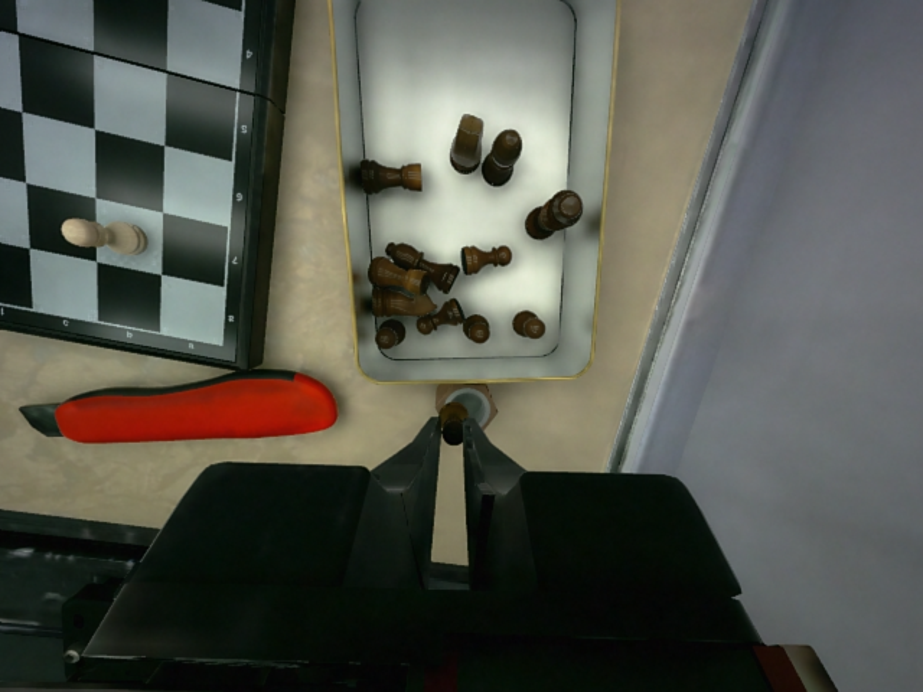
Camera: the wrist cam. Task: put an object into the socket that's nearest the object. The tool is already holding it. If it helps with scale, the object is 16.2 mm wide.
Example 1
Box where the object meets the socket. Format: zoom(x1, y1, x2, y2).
zoom(370, 360, 520, 510)
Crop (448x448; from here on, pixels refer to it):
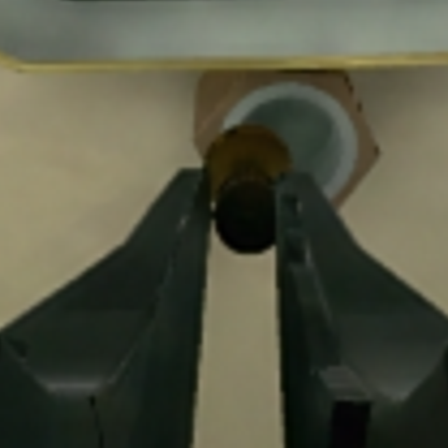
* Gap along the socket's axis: 0.004 m
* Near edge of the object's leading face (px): [243, 120]

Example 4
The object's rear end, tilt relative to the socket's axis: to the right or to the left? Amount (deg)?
Left, 0.3°

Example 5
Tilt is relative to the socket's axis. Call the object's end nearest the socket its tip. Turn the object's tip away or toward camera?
toward
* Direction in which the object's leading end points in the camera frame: [-0.04, -0.14, 0.99]
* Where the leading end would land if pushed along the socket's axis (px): [247, 154]
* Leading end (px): [247, 162]
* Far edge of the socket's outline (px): [292, 201]
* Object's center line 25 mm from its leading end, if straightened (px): [251, 230]
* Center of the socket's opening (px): [287, 149]
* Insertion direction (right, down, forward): [-0.05, -0.21, 0.98]
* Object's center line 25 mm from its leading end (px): [249, 220]
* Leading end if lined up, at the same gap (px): [288, 158]

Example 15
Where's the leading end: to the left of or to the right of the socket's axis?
Left

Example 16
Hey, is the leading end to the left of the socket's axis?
Yes
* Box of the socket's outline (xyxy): [231, 96, 343, 201]
